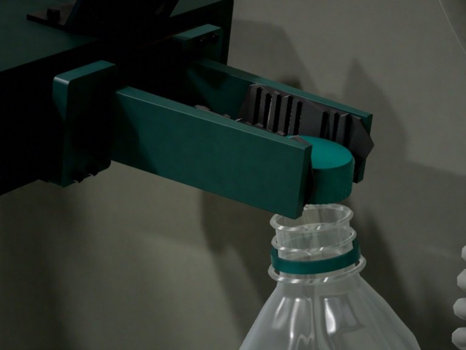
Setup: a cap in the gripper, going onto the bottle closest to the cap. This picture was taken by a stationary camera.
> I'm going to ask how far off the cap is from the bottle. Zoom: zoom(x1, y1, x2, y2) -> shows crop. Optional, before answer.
zoom(200, 100, 390, 290)
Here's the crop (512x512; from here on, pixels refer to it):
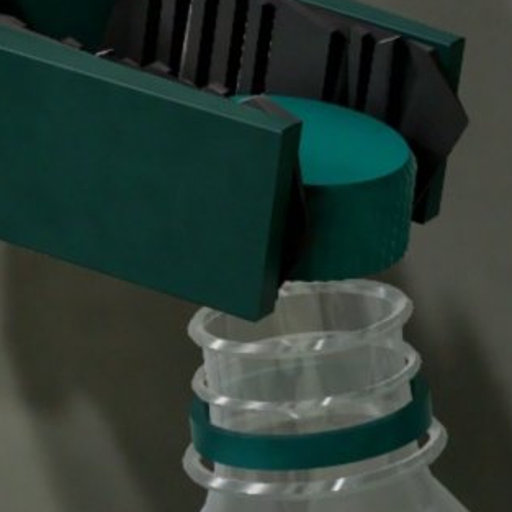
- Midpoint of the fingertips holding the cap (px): (357, 173)
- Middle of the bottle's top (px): (299, 310)
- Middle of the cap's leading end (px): (278, 229)
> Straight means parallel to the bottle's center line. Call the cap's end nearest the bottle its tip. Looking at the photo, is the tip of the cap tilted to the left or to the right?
To the left.
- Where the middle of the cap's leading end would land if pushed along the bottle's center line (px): (287, 308)
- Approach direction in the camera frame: [0.12, 0.96, 0.26]
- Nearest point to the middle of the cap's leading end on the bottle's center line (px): (290, 230)
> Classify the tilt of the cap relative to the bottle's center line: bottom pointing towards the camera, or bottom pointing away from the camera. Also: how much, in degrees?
Away, 7.1°
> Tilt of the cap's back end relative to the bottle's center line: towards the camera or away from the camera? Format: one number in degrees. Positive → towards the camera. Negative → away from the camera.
7.1
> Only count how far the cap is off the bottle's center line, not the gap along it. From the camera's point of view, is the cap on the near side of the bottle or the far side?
The far side.
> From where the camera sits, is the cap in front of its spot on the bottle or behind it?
behind
